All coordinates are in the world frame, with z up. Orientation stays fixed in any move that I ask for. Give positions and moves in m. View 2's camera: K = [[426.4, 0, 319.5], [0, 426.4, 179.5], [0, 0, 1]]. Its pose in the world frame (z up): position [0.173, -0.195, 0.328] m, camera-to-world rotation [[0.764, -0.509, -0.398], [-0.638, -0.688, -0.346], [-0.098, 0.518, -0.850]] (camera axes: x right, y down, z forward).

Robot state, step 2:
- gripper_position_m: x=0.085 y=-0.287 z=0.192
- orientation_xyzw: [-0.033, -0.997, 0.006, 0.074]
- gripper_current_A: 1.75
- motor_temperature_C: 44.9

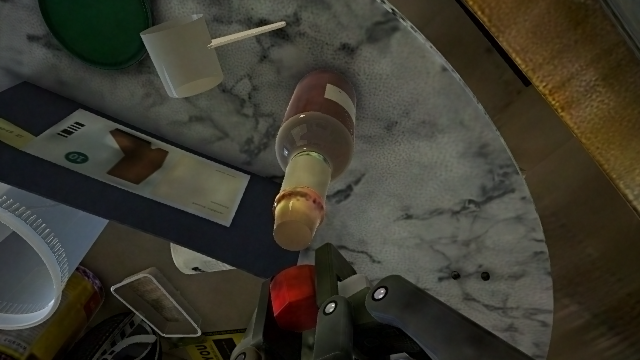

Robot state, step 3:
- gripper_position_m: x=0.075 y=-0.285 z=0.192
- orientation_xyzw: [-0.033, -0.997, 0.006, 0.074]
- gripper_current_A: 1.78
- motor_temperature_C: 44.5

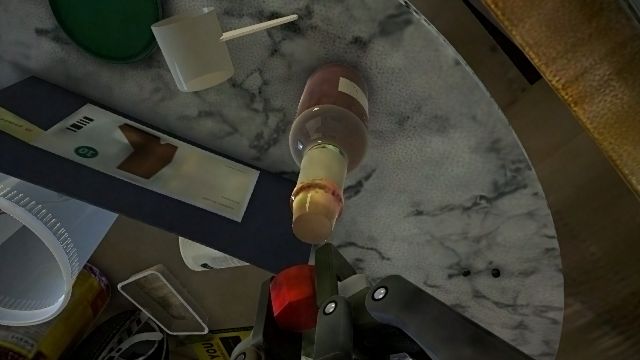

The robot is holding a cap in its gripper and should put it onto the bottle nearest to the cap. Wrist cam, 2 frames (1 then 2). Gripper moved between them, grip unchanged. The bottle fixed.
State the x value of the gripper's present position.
0.075 m
